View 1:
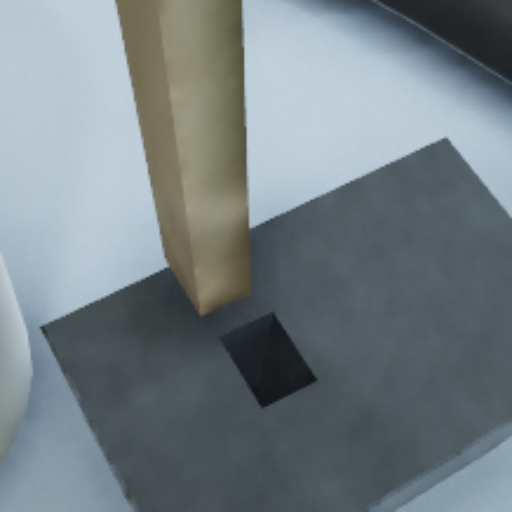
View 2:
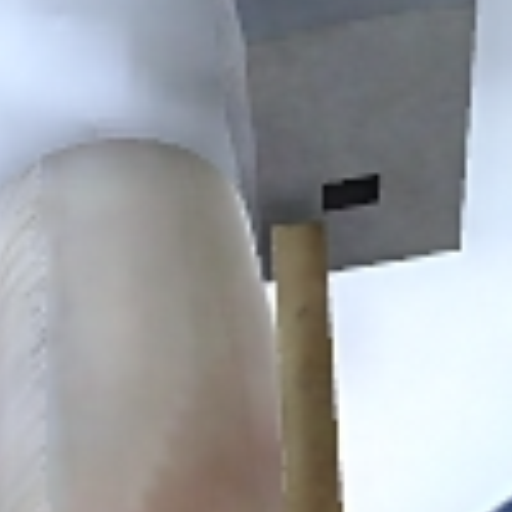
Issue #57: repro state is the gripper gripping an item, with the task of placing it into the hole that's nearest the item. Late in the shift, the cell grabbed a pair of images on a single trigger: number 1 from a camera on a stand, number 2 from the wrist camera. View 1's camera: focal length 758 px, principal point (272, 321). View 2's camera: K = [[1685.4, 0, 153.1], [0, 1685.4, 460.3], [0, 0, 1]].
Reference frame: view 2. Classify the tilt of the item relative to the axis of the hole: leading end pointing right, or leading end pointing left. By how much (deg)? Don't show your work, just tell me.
Right, 8°

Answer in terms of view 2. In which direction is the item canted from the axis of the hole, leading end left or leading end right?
Right

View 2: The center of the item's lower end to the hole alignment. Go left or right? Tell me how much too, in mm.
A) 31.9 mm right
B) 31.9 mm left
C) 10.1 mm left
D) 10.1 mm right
D

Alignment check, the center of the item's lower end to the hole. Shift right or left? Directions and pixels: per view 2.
Right

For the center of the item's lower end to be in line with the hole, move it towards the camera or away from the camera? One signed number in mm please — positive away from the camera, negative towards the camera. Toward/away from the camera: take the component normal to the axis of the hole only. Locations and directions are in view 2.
-0.7

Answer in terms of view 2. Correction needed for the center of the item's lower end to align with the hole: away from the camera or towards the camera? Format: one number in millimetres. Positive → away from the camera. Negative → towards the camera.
-0.7

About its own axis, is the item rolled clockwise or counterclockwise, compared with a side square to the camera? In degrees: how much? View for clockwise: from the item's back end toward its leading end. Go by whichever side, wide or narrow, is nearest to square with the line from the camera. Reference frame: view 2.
Hard to tell from this view: probably between 23° clockwise and 12° counterclockwise. A closer look or another angle would help.
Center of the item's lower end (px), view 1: (207, 276)
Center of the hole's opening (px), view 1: (267, 358)
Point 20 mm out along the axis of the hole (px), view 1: (285, 275)
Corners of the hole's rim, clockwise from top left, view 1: (218, 337), (272, 310), (317, 380), (262, 410)
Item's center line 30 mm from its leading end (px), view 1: (181, 48)
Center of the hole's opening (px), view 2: (351, 193)
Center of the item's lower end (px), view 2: (298, 235)
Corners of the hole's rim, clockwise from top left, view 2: (321, 184), (380, 173), (379, 202), (322, 212)
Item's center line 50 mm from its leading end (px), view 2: (312, 488)
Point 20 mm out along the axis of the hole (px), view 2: (376, 284)
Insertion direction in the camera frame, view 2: [-0.14, -0.82, 0.56]
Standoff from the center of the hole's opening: 5.1 mm
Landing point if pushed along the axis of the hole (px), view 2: (292, 212)
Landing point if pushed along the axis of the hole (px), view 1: (207, 297)
